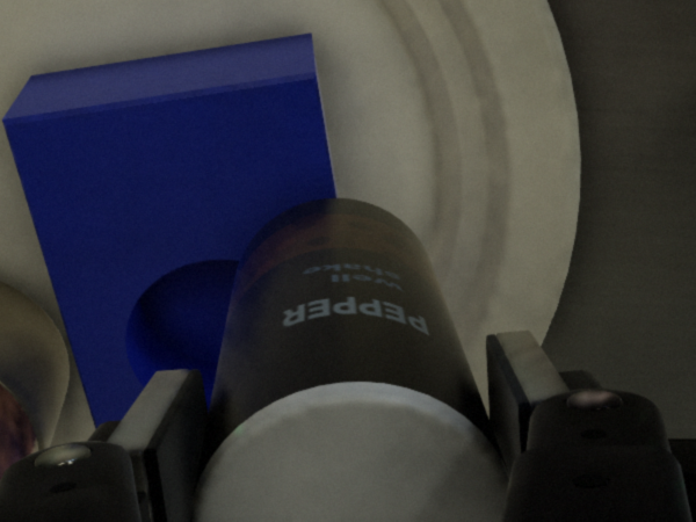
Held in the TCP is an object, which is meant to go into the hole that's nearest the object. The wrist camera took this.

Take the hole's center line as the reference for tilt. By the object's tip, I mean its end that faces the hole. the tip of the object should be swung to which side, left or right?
left
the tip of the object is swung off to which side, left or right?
right
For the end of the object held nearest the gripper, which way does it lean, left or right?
left
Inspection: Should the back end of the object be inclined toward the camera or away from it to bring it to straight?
The back end should be inclined 10° away from the camera.
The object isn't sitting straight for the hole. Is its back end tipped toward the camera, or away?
Toward
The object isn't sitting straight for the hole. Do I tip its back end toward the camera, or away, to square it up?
Away
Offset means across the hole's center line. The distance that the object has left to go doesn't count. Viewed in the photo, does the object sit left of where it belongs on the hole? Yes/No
No
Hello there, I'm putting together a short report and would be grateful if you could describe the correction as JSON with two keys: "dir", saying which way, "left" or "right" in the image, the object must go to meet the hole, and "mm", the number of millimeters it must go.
{"dir": "left", "mm": 23.6}
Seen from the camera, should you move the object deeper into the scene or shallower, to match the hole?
Deeper
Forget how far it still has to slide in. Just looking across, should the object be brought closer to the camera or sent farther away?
farther away
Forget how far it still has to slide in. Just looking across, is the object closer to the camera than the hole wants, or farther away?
closer
